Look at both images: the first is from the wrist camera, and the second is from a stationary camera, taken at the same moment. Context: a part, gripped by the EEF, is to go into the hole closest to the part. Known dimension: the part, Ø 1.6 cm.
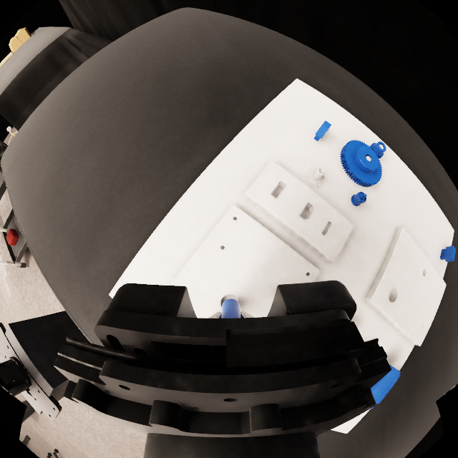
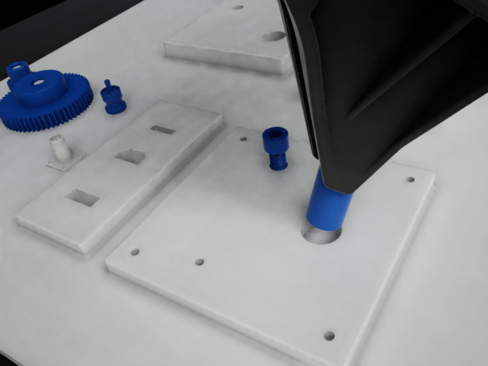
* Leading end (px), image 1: [230, 306]
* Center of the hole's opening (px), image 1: [230, 303]
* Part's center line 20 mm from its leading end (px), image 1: [231, 317]
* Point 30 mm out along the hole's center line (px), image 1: [230, 310]
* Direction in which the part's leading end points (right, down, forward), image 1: [0.00, -0.10, 0.99]
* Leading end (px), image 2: [324, 218]
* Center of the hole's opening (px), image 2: [320, 229]
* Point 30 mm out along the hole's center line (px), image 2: [318, 174]
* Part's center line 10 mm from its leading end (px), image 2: [330, 200]
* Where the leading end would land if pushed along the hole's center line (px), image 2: [324, 227]
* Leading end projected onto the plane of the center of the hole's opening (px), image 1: [230, 305]
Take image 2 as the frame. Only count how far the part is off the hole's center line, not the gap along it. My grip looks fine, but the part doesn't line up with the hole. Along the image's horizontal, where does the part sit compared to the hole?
To the right of it.
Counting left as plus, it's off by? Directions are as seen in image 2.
-1.5 mm
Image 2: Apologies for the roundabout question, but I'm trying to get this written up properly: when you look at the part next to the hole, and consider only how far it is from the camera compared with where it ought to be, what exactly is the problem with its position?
It's too far from the camera
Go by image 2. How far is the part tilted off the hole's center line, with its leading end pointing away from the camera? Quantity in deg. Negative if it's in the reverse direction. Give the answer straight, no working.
-2.2
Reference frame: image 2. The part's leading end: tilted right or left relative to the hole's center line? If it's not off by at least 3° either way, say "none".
Left
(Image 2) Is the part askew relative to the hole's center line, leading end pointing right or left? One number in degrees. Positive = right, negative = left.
-14.9
